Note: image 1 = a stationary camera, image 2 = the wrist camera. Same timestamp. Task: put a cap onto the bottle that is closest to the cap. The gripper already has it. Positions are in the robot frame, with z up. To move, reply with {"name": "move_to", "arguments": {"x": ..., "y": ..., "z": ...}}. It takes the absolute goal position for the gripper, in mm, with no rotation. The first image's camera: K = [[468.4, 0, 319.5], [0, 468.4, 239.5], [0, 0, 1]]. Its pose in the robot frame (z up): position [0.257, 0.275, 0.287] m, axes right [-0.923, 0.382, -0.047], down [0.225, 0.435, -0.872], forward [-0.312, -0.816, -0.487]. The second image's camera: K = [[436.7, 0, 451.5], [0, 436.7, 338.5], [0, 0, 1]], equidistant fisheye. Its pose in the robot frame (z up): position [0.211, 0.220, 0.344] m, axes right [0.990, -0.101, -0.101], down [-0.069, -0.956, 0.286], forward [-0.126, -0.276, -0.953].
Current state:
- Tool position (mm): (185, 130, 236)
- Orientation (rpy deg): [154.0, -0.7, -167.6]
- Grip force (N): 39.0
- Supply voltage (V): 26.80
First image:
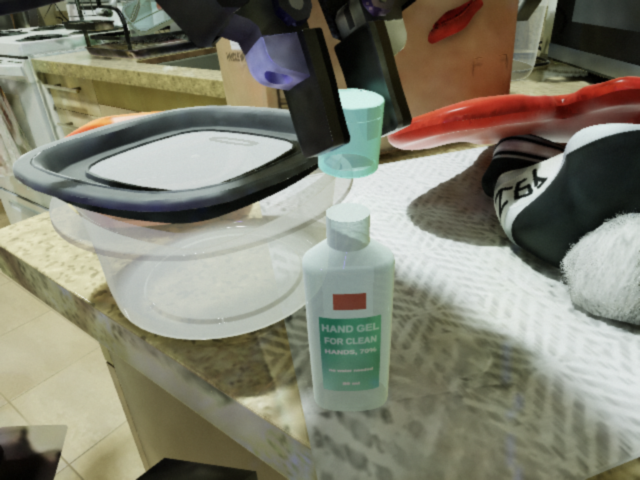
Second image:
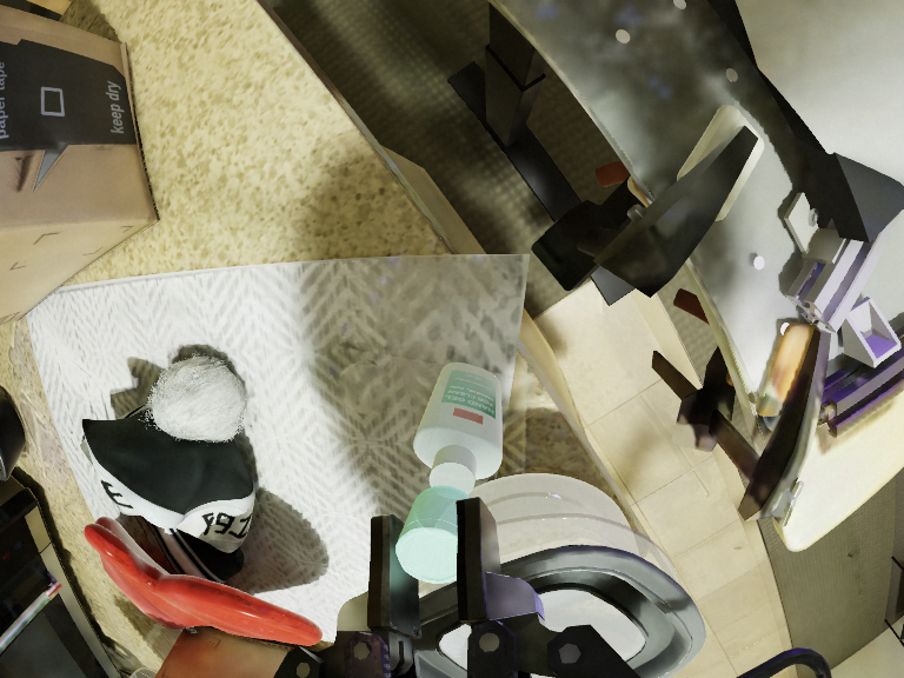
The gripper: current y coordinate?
130 mm
